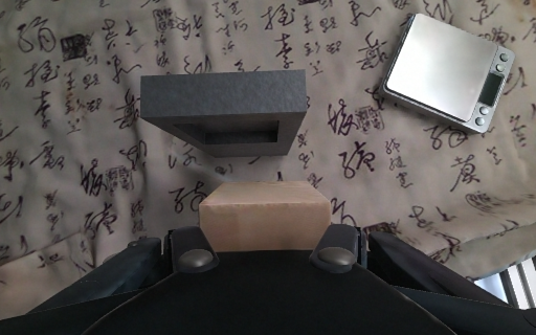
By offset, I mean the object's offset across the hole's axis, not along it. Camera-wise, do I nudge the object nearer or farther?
farther
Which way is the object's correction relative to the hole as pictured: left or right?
Left
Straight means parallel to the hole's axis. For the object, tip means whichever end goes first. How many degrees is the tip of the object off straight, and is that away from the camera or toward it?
11°, toward the camera
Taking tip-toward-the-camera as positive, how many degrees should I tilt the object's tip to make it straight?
-11 degrees
